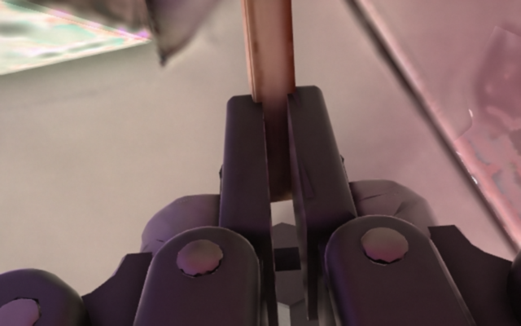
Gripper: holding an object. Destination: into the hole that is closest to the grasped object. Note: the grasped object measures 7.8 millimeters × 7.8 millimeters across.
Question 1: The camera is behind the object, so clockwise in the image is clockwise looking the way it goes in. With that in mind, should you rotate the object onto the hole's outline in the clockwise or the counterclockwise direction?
Rotate it in the clockwise direction.
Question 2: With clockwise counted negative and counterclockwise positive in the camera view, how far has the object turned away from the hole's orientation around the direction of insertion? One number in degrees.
+7°
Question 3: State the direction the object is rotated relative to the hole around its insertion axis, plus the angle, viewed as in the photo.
counterclockwise, 7°
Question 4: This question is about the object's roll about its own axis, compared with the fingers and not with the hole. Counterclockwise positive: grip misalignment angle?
+7°
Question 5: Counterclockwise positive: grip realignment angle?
-7°
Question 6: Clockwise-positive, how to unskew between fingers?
+7°
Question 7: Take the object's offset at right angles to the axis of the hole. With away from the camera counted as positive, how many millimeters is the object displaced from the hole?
-5.9 mm
